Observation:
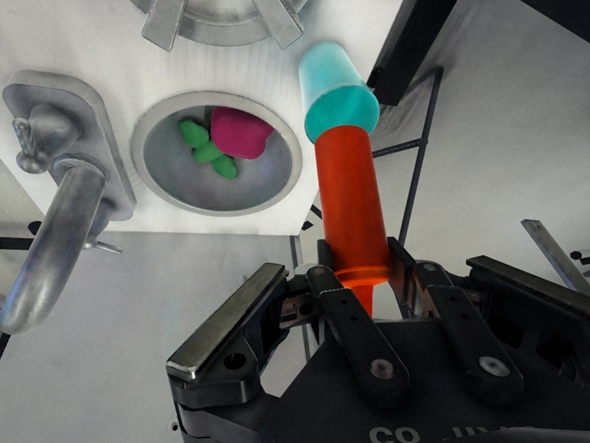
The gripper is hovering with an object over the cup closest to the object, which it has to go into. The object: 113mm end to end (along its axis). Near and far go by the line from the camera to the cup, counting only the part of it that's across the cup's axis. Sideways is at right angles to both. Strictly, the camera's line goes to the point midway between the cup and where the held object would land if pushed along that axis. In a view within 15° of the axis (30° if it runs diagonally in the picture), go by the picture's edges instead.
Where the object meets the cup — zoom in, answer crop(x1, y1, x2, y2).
crop(220, 80, 530, 390)
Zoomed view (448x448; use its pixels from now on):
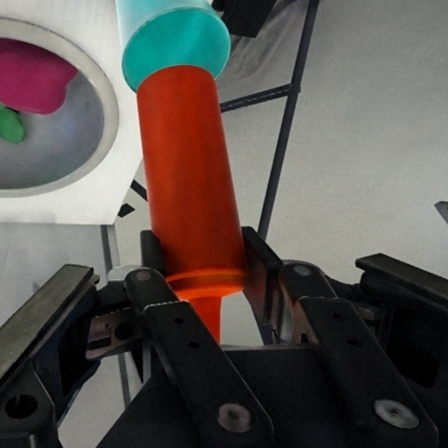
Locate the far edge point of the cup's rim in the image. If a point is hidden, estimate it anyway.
[187, 96]
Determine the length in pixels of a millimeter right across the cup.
2.3
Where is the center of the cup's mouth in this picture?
[175, 60]
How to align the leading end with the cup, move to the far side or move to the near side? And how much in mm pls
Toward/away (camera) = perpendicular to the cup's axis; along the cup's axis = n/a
near side, 10 mm
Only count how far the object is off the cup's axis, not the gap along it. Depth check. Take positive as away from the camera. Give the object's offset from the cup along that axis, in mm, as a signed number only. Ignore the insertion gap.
+10
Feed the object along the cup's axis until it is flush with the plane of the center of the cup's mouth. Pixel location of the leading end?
[172, 79]
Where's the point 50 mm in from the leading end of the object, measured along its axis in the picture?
[189, 191]
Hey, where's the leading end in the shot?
[175, 89]
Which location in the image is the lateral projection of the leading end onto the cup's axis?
[179, 69]
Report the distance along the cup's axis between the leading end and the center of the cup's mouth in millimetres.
7 mm
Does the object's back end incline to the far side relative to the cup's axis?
yes
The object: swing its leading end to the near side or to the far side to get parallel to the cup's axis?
far side
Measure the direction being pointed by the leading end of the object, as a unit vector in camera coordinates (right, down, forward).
[-0.06, -0.93, 0.35]
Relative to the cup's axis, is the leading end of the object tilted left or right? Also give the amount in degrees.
right, 8°
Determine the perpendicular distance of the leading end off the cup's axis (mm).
11 mm
